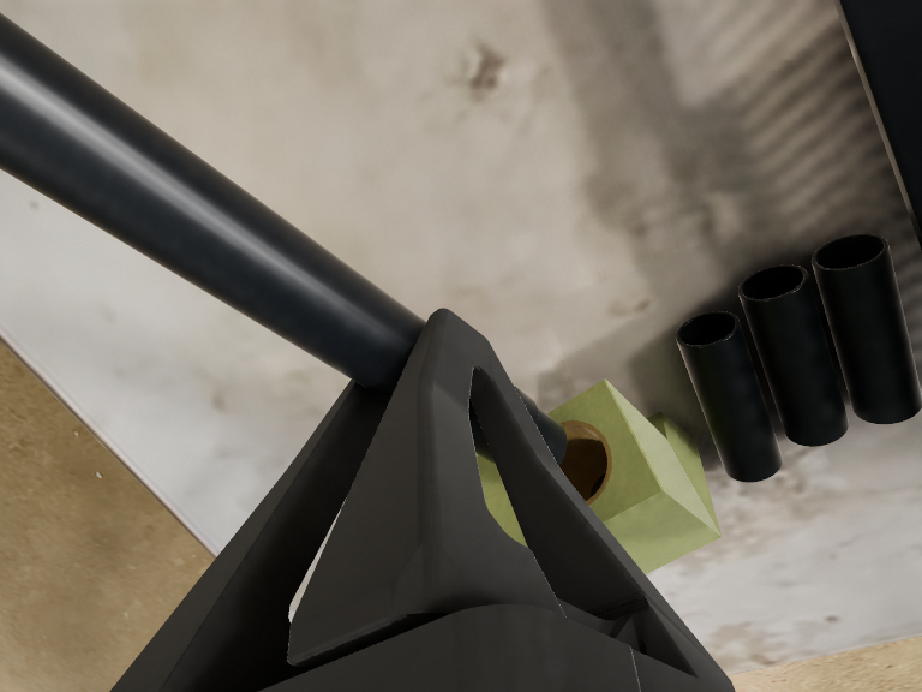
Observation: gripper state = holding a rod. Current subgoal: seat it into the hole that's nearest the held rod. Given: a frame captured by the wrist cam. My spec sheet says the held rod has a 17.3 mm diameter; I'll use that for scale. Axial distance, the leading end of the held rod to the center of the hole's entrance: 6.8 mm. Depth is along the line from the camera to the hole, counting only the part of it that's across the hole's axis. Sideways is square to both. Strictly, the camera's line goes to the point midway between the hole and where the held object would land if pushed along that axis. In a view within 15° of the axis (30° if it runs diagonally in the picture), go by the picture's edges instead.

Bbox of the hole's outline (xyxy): [529, 425, 607, 507]
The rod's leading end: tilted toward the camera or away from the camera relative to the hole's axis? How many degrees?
Toward, 12 degrees
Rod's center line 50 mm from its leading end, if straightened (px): (417, 368)
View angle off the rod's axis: 45 degrees
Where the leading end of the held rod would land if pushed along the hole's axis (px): (553, 458)
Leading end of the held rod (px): (540, 449)
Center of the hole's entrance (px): (567, 465)
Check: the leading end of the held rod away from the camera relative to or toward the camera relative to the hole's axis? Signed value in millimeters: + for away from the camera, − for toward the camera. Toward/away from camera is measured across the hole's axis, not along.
4.3
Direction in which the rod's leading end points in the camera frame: [0.66, 0.48, 0.57]
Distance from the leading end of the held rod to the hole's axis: 4.3 mm
